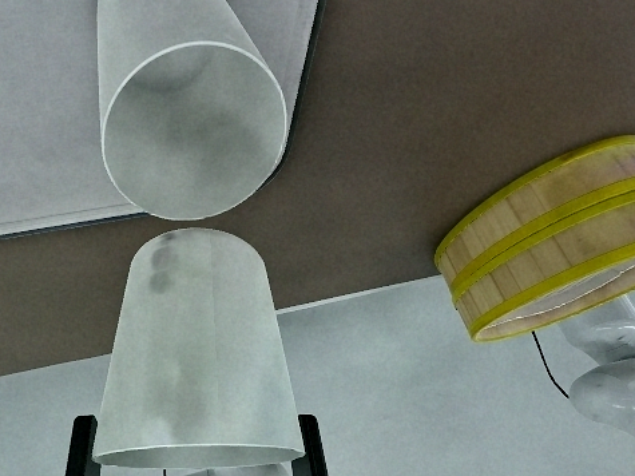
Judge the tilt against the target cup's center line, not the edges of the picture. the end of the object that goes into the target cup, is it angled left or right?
right
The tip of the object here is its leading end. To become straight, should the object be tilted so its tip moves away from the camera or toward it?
It should be tilted so its tip moves toward the camera.
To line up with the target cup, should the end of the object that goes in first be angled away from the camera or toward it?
toward
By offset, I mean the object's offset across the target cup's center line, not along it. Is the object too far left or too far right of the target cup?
left
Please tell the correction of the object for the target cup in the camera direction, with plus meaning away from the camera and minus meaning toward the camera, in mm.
-20 mm
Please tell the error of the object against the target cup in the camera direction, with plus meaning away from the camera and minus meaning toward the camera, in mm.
+20 mm
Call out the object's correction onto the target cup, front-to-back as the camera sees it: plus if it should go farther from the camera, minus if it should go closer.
-20 mm
